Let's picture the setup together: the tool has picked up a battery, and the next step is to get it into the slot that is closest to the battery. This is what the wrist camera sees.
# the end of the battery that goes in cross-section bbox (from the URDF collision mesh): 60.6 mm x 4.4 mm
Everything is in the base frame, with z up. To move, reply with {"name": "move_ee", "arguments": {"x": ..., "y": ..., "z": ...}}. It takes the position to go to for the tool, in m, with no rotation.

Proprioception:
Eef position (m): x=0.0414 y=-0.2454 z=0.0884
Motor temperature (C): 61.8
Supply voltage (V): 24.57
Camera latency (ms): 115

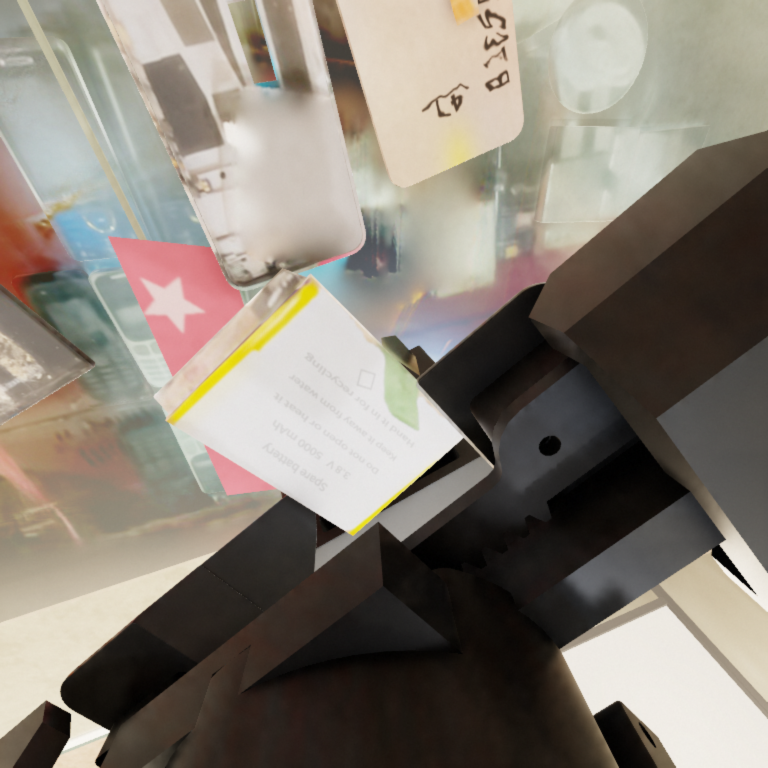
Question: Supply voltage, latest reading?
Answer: 24.57 V

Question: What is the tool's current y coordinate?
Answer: -0.2454

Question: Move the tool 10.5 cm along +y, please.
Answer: {"name": "move_ee", "arguments": {"x": 0.0414, "y": -0.1404, "z": 0.0884}}
